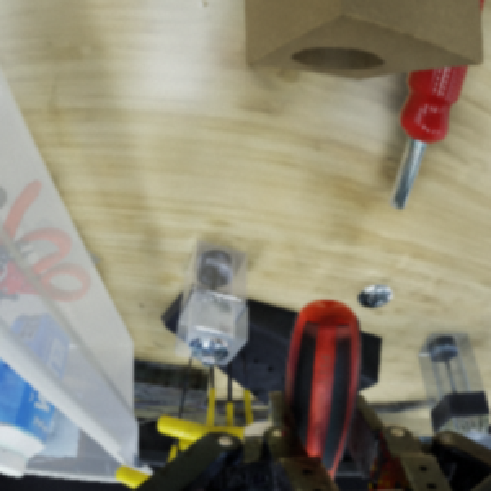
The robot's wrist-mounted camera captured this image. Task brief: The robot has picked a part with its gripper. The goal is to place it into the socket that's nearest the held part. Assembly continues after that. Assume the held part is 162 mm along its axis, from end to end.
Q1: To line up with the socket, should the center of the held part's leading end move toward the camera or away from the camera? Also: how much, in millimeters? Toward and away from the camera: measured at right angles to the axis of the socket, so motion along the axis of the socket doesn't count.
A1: Hard to tell from this view: somewhere between 1 mm toward and 9 mm away. A closer look or another angle would help.

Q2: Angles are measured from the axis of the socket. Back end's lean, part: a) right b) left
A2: a

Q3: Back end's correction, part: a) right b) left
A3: b

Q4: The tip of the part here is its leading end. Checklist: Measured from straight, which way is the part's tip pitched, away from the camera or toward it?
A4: The tip is pitched 7° away from the camera.

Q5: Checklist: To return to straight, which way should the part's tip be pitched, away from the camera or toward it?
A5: The tip should be pitched 7° toward the camera.
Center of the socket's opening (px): (337, 59)
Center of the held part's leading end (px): (328, 303)
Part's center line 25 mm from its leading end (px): (323, 363)
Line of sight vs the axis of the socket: 75°
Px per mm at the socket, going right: 2.9
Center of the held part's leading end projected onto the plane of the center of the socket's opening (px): (337, 55)
